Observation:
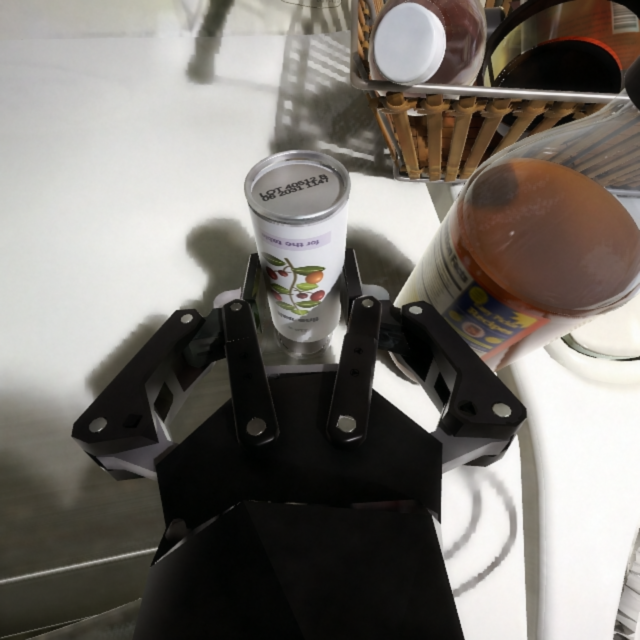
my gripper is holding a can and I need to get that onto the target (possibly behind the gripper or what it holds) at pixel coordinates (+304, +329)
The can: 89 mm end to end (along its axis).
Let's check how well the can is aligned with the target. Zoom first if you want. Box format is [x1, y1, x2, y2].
[180, 120, 470, 410]
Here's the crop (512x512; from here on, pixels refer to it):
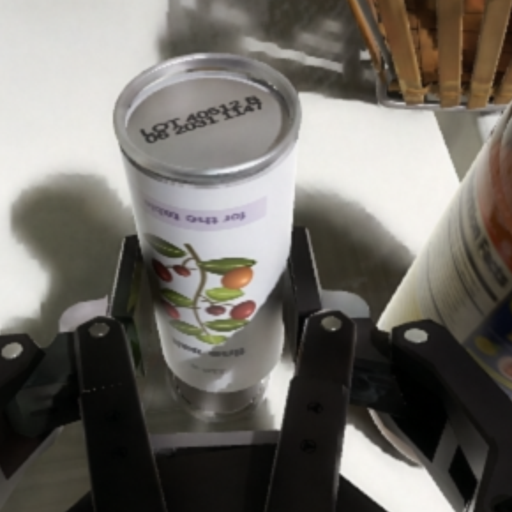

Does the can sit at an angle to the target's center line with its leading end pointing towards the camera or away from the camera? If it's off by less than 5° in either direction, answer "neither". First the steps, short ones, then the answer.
Leading end at (222,339)
50 mm back along its center line: (215,236)
If it were straight, that would be at (233,260)
The difference has a component of 23.3 px away from the camera
At about 3.19 px/mm, that's 23.3 / 3.19 = 7.3 mm
Its top leans asin(7.3 / 50) = 8° that way, so its leading end points towards the camera
Answer: Towards

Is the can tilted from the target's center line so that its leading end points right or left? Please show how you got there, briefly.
Leading end at (222,339)
50 mm back along its center line: (215,236)
If it were straight, that would be at (233,260)
The difference has a component of 20.4 px left
At about 3.76 px/mm, that's 20.4 / 3.76 = 5.4 mm
Its top leans asin(5.4 / 50) = 6° that way, so its leading end points right
Answer: Right
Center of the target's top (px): (219,369)
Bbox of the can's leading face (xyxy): [162, 292, 282, 392]
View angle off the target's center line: 22°
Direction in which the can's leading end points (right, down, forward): [0.01, 0.54, 0.84]
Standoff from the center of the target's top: 27.5 mm
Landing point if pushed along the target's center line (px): (218,370)
